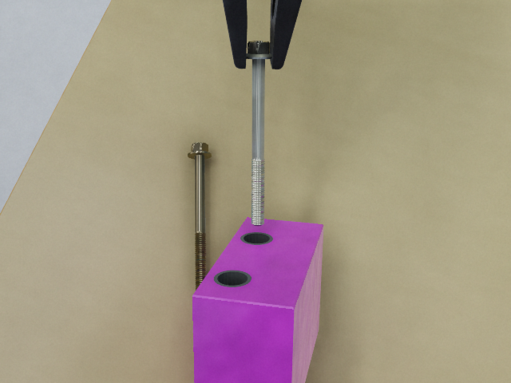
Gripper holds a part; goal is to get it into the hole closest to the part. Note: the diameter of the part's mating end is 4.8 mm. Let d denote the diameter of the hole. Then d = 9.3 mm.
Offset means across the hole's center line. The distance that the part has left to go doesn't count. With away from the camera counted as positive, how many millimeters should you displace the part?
-3.6 mm
